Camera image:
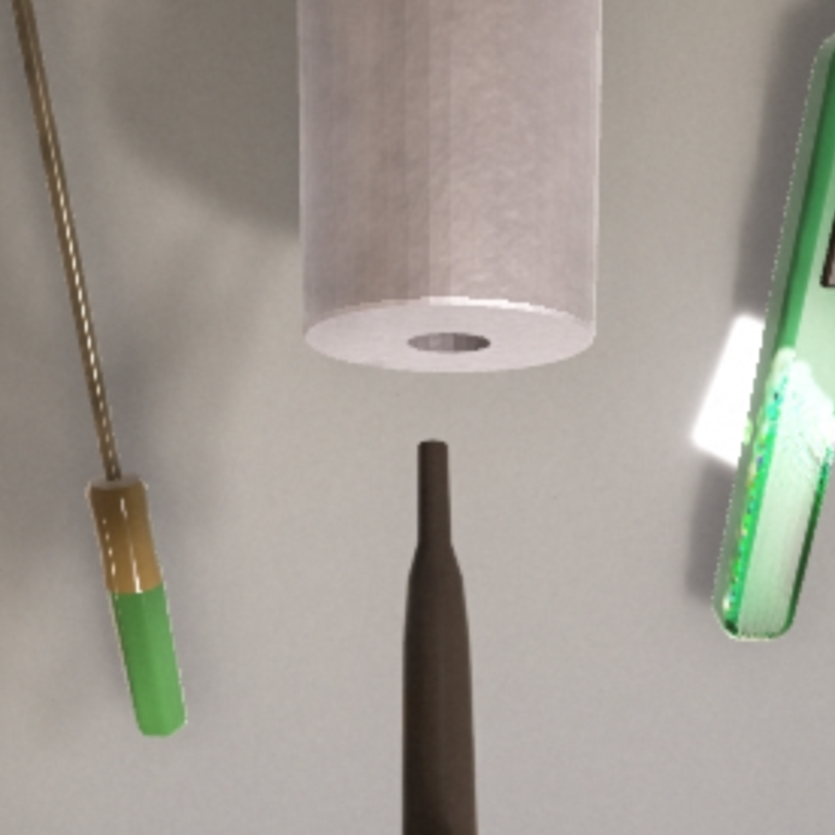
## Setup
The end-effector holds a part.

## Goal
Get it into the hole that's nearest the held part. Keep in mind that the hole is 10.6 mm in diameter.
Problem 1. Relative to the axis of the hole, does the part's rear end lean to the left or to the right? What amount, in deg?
1° right
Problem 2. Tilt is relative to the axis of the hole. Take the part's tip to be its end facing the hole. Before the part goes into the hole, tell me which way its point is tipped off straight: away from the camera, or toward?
Away
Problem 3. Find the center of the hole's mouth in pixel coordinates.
(449, 343)
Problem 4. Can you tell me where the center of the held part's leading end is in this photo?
(433, 446)
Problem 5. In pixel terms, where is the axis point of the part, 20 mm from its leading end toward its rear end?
(435, 596)
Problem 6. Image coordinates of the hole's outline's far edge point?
(448, 352)
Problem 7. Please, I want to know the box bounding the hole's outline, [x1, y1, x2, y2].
[407, 333, 490, 352]
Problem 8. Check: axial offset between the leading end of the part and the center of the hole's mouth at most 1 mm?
No
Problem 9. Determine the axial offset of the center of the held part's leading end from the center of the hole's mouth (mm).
12.8
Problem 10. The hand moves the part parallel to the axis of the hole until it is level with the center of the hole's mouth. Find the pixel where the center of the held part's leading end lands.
(433, 343)
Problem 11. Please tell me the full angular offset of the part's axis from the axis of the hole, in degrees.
19
